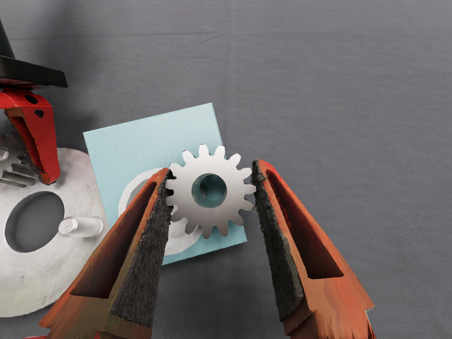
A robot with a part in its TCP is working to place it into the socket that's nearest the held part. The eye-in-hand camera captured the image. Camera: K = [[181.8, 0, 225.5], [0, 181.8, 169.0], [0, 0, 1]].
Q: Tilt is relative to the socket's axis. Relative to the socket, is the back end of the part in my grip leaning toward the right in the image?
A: No
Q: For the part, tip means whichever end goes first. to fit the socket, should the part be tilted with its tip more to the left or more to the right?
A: left
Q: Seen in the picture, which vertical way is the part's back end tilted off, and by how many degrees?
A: Up, 3°
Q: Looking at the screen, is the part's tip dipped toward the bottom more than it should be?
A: Yes
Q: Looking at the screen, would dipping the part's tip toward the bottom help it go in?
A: No
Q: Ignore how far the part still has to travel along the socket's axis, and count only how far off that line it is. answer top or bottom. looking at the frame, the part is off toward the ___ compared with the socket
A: top
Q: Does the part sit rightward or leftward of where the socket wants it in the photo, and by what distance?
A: Rightward, 29.8 mm
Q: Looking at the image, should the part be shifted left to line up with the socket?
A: Yes
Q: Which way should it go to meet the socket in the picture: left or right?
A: Left
